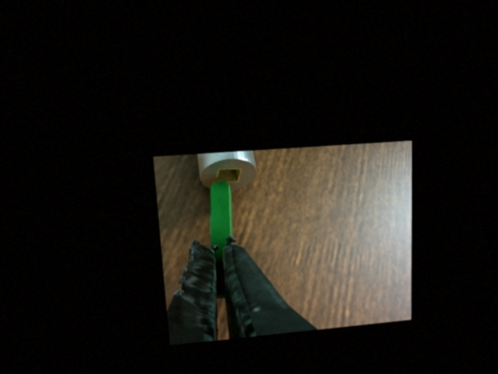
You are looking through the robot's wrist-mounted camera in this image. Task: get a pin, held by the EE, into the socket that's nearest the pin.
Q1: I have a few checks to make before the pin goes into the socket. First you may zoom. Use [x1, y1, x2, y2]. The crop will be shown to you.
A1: [160, 160, 310, 310]
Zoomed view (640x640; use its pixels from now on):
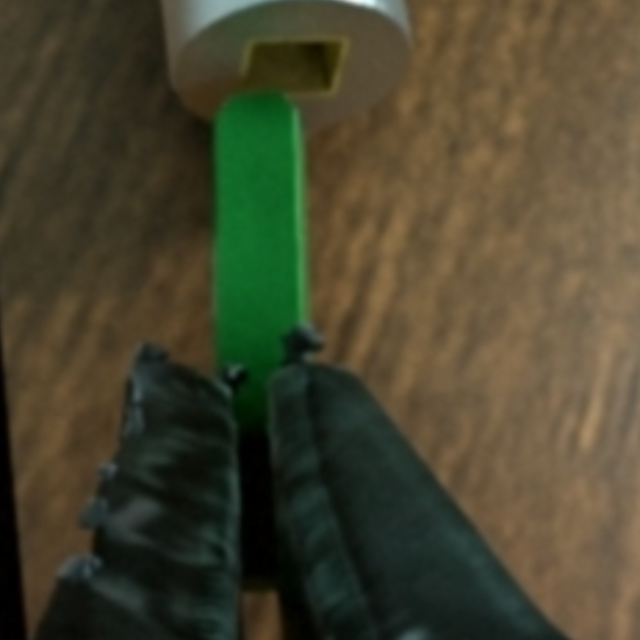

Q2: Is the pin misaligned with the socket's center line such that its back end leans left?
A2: yes

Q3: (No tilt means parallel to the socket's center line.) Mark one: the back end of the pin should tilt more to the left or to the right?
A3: right

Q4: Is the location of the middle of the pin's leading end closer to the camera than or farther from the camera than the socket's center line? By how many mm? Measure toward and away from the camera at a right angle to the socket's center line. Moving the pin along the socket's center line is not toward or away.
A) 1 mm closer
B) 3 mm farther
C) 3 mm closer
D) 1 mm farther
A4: A

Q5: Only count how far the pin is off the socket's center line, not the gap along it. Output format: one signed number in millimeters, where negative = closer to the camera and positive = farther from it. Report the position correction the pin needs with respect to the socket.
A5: 1

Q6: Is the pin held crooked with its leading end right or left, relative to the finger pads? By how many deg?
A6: 3° right

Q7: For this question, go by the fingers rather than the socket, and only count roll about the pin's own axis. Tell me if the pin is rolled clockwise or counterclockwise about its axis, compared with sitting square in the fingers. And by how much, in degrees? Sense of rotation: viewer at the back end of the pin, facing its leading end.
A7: 8° counterclockwise

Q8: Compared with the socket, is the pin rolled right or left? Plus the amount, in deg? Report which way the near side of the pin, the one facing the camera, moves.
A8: 14° left

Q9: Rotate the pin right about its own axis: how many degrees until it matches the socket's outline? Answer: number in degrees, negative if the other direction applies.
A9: 14
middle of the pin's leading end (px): (259, 104)
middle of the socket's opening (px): (292, 67)
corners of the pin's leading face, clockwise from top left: (219, 88), (289, 82), (297, 120), (229, 125)
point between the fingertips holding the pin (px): (260, 429)
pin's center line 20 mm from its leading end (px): (264, 352)
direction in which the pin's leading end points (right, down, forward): [-0.05, -0.84, 0.53]
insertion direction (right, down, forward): [-0.15, -0.83, 0.53]
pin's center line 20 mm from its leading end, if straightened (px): (293, 349)
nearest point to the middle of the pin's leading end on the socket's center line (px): (298, 104)
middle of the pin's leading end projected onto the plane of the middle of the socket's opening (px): (254, 67)
